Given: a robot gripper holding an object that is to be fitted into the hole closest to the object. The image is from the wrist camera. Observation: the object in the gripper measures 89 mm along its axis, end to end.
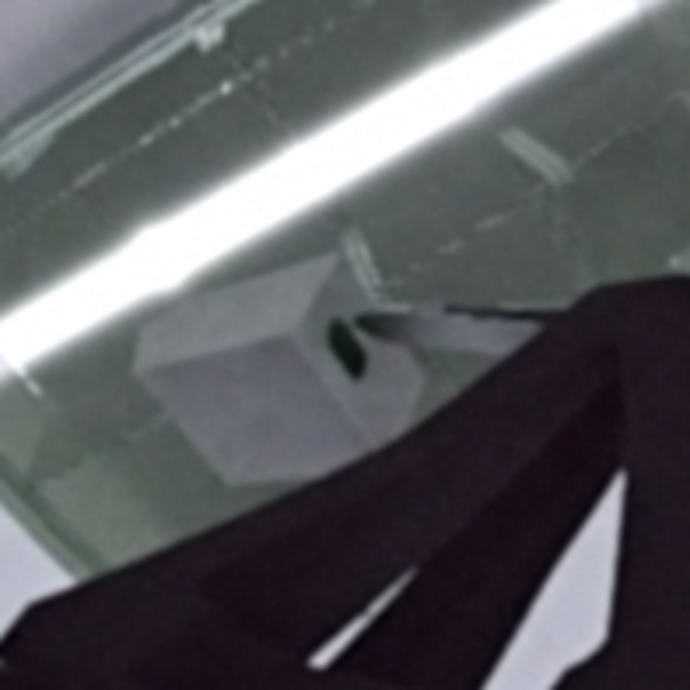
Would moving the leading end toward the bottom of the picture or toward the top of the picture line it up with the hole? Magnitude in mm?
3.9 mm down

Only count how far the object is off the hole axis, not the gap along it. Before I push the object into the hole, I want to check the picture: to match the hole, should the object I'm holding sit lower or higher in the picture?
lower

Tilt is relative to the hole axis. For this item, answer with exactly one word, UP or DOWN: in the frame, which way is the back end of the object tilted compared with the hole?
DOWN

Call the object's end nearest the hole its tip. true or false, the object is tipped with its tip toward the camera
false

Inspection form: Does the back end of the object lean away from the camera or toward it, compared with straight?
The back end leans 17° toward the camera.
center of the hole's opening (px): (347, 349)
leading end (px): (356, 322)
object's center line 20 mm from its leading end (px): (444, 327)
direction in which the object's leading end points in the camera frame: [-0.66, 0.13, 0.74]
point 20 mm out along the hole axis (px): (451, 323)
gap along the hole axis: 3.1 mm
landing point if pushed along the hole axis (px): (341, 326)
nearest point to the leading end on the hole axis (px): (363, 345)
